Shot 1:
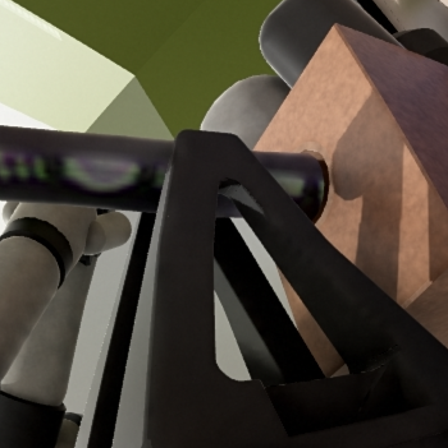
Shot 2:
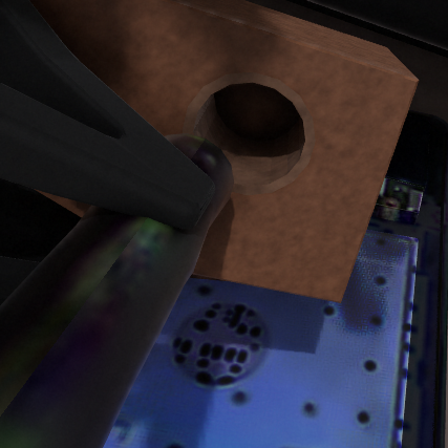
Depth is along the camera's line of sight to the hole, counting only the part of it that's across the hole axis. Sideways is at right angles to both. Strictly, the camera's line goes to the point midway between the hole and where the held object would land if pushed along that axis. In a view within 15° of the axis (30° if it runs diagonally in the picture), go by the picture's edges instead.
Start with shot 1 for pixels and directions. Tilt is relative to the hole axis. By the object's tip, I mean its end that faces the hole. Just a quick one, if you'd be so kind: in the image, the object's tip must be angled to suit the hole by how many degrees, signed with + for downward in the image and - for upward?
+3°
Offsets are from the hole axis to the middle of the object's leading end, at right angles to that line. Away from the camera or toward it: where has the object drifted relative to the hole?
Toward it
